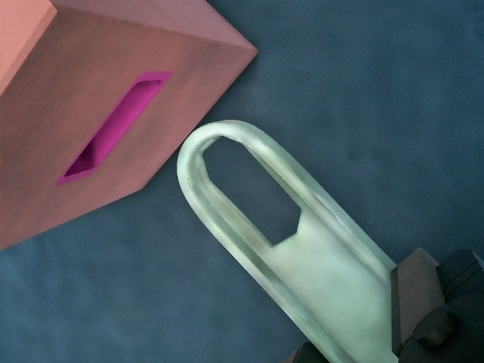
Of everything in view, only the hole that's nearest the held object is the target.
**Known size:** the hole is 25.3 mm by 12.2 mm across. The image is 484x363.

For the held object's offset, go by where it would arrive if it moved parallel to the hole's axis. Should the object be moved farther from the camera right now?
No
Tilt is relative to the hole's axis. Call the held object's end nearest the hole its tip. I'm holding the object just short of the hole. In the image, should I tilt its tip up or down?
Down
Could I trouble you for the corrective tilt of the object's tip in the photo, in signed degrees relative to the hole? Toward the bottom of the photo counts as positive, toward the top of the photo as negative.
+2°
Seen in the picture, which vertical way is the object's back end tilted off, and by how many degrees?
Down, 2°
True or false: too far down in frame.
False
